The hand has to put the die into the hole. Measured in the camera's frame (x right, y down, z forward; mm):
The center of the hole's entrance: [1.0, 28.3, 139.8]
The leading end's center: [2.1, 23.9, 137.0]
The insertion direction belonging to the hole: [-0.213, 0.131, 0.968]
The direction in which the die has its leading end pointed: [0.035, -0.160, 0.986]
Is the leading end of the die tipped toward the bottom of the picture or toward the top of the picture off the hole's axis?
up
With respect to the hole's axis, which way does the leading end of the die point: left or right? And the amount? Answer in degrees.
14° right
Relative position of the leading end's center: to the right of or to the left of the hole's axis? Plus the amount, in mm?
0.4 mm right
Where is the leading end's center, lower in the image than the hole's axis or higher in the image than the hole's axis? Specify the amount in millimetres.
4.1 mm higher
